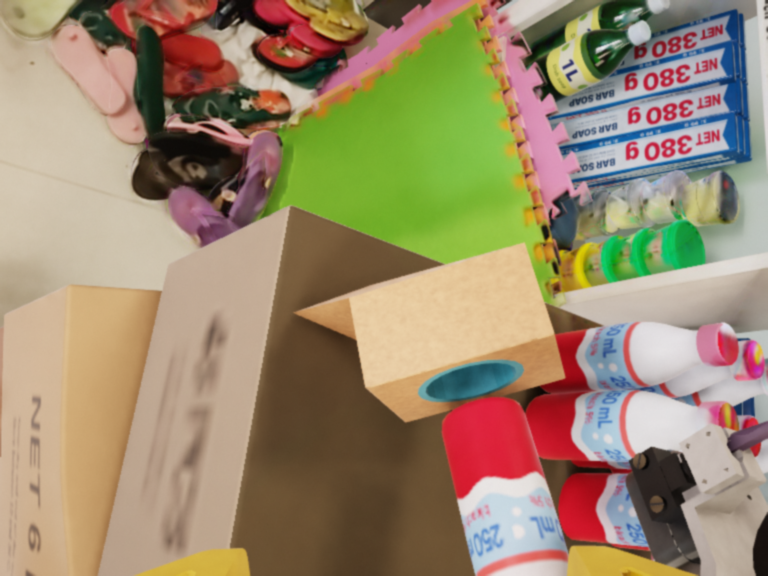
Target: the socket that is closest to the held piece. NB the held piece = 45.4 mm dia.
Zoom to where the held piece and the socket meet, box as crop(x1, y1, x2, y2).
crop(310, 266, 620, 576)
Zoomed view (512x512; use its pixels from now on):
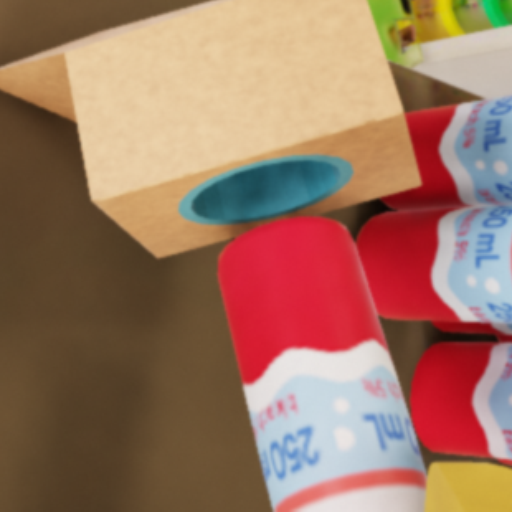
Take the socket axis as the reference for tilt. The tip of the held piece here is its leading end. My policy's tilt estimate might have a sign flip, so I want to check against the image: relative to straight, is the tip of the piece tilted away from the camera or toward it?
The tip is tilted away from the camera.
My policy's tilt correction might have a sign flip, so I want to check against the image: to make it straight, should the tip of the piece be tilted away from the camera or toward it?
The tip should be tilted toward the camera.
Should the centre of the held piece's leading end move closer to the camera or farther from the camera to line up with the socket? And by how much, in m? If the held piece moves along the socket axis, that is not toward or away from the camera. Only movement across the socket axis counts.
Closer, 0.0287 m
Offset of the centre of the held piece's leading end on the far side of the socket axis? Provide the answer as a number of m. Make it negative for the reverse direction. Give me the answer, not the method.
0.0287
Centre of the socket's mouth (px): (265, 191)
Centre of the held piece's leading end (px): (282, 245)
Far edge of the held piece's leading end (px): (289, 272)
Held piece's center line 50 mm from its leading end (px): (322, 392)
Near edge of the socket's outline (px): (259, 166)
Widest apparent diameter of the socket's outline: 153 px
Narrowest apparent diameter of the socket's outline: 49 px
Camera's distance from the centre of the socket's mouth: 36.7 cm
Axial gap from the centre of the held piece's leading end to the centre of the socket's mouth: 0.0097 m
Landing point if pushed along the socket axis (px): (275, 218)
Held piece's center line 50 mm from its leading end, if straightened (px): (322, 399)
